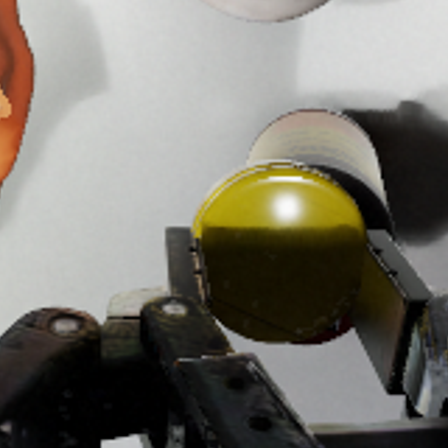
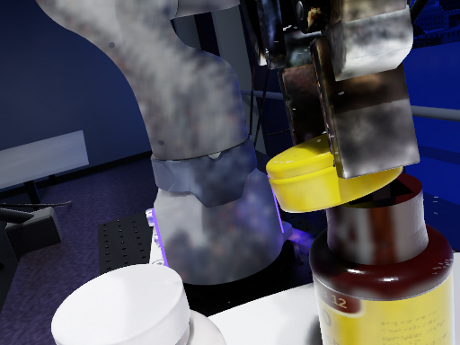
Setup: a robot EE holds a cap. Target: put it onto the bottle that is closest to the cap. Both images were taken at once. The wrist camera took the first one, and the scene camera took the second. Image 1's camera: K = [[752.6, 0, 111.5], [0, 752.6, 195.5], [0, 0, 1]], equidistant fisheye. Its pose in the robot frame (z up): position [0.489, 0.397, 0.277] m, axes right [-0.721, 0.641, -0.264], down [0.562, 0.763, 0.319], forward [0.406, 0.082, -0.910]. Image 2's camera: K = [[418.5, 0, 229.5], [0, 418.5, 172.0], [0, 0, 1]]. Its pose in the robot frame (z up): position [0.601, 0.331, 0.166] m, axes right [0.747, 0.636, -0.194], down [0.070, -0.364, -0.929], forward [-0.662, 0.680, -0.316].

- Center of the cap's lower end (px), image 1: (273, 243)
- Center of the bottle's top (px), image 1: (305, 288)
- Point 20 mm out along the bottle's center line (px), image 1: (302, 327)
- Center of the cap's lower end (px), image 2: (339, 185)
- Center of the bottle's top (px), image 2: (371, 187)
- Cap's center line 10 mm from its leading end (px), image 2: (328, 157)
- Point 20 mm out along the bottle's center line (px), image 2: (365, 133)
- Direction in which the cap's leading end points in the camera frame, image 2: [0.37, 0.92, 0.13]
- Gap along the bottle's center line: 7.5 mm
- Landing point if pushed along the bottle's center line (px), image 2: (341, 206)
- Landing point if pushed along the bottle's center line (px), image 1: (275, 232)
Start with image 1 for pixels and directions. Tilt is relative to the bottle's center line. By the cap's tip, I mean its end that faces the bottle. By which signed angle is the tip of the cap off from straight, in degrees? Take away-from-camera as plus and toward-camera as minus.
+10°
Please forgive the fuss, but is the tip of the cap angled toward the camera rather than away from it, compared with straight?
No
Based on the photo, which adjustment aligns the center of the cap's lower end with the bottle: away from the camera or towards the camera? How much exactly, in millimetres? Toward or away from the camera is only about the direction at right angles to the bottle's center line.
14.3 mm away
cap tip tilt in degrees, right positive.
-11
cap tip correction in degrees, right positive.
11
